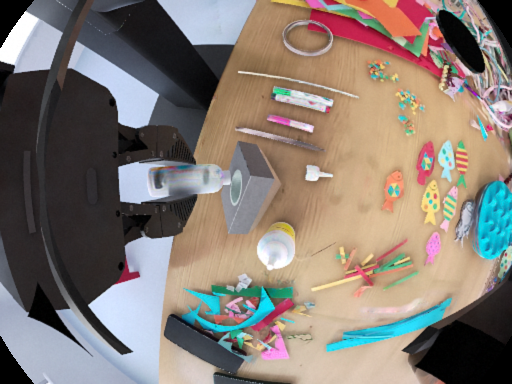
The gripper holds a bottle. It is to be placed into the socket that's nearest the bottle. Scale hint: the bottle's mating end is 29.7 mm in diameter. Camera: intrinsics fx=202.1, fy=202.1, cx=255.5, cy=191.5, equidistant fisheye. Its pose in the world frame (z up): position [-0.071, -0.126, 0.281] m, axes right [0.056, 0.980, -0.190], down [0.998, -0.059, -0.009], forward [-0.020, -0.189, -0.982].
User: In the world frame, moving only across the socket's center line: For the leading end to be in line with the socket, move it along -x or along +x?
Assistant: +x

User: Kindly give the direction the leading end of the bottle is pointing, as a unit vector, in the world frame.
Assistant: [-0.02, 0.86, -0.51]

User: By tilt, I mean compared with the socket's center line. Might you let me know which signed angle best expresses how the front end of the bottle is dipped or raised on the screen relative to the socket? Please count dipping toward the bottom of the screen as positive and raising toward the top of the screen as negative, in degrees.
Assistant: -9°

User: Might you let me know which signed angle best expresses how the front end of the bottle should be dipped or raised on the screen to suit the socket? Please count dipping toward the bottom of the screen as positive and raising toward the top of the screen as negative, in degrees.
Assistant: +9°

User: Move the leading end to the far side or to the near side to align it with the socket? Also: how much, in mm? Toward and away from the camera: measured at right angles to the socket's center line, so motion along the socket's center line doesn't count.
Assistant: Hard to tell from this view: probably between 13.0 mm to the near side and 2.0 mm to the far side. A closer look or another angle would help.

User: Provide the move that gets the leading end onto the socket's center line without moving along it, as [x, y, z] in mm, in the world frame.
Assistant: [11.0, 3.7, 8.0]

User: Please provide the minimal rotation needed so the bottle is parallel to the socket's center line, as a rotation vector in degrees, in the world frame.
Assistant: [-4, -5, -8]

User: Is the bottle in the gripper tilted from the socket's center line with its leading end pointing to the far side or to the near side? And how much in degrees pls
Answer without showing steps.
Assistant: near side, 3°

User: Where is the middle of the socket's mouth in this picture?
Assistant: (235, 187)

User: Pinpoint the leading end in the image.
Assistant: (229, 177)

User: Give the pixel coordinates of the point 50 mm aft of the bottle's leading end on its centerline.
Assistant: (183, 180)

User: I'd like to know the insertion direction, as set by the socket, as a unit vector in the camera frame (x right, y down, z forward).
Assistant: [0.91, 0.09, 0.40]

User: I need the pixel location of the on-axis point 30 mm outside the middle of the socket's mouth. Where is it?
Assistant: (207, 184)

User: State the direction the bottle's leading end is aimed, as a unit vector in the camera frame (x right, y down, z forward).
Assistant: [0.94, -0.07, 0.34]

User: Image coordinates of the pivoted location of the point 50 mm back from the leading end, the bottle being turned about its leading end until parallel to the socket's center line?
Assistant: (183, 172)

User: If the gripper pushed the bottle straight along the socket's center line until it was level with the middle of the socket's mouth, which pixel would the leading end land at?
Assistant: (234, 178)
